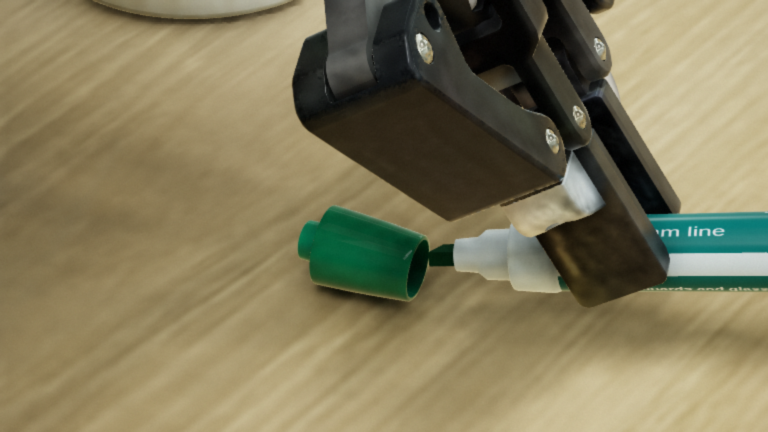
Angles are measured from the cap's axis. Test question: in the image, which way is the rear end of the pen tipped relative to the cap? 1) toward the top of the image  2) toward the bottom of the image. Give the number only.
1
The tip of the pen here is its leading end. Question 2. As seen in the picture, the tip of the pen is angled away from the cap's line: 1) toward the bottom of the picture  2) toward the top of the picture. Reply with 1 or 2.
1
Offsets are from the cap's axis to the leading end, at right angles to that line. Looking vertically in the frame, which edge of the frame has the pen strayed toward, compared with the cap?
The top edge
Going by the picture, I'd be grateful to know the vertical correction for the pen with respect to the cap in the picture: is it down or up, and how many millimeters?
Down, 3.2 mm
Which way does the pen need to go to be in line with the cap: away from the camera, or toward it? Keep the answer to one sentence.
It needs to go away from the camera.
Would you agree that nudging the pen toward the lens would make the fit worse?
Yes
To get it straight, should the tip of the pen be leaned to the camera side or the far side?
Lean it 2° to the far side.
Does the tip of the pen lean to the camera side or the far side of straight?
It leans to the camera side, by 2°.
